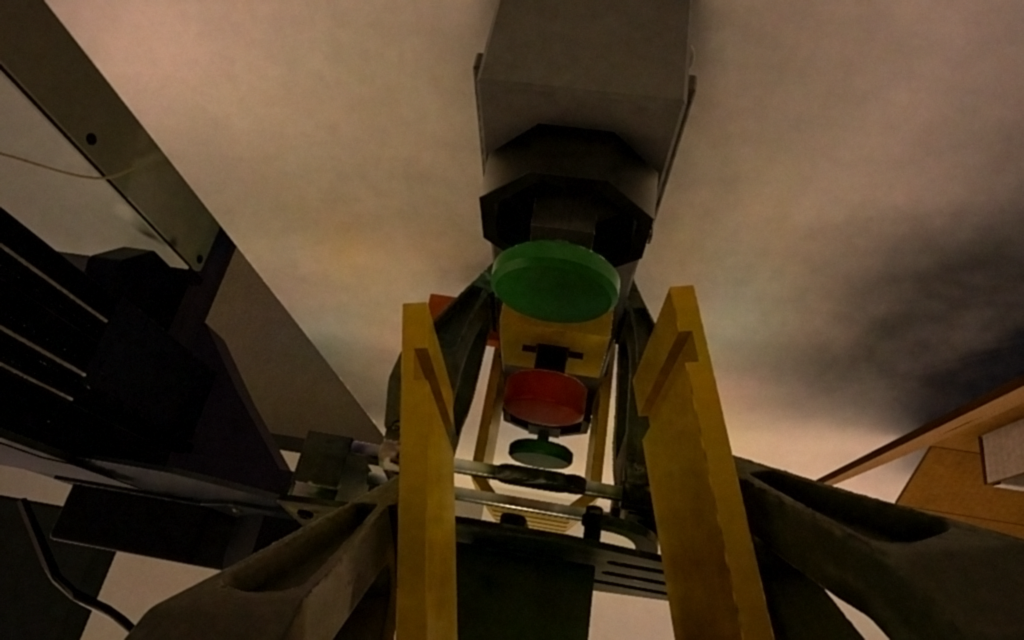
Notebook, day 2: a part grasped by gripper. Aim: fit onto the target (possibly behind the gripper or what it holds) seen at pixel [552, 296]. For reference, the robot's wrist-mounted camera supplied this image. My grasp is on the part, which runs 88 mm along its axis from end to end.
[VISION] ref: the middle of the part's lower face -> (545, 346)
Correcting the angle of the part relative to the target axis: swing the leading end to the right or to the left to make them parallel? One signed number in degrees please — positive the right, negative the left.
13
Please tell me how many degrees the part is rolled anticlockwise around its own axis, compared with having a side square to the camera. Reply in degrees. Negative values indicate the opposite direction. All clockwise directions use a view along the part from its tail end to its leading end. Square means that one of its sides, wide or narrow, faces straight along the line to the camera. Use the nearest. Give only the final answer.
-4
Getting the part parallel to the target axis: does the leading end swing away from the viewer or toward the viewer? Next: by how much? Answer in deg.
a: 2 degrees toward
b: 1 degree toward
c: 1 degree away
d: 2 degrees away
a
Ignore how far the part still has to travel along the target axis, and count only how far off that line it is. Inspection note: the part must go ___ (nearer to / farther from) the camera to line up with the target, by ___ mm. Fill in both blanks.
Farther from, 1.7 mm
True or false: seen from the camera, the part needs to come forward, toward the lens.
False
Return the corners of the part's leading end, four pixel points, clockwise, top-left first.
(402, 302), (694, 284), (650, 378), (434, 393)
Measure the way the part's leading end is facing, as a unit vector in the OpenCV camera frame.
[-0.06, -0.88, 0.46]
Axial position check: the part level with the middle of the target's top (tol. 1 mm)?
No
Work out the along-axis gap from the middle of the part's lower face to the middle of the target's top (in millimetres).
14.4 mm
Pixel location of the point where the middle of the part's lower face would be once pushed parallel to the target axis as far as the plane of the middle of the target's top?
(553, 293)
